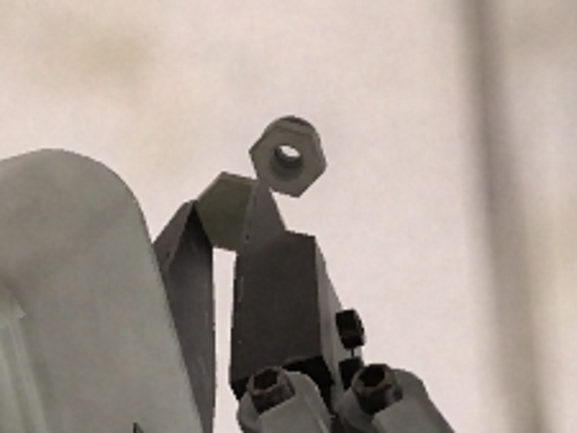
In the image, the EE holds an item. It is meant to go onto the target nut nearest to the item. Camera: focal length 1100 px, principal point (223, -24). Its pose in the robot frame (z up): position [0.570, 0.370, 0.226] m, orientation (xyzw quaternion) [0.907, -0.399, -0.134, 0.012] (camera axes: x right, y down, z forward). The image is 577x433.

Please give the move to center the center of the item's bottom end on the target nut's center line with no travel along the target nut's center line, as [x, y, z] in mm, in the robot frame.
[2.1, -2.9, 0.0]

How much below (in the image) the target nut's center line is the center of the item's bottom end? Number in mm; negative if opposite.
-0.3

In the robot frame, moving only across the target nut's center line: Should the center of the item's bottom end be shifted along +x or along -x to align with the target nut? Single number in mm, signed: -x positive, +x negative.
-2.1

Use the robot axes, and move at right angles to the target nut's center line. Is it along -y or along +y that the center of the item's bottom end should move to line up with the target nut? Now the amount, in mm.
-y, 2.9 mm

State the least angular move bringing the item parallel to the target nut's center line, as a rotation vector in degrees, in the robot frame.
[-8, -3, 0]

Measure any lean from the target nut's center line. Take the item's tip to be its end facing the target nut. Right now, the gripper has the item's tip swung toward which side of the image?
Left

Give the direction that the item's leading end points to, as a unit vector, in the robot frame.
[-0.05, 0.13, -0.99]
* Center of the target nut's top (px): (285, 162)
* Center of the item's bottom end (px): (235, 207)
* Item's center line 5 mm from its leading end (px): (233, 219)
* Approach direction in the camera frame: [0.23, -0.13, 0.96]
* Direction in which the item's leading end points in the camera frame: [0.10, -0.18, 0.98]
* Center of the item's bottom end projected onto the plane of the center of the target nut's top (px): (268, 159)
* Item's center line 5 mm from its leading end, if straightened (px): (229, 217)
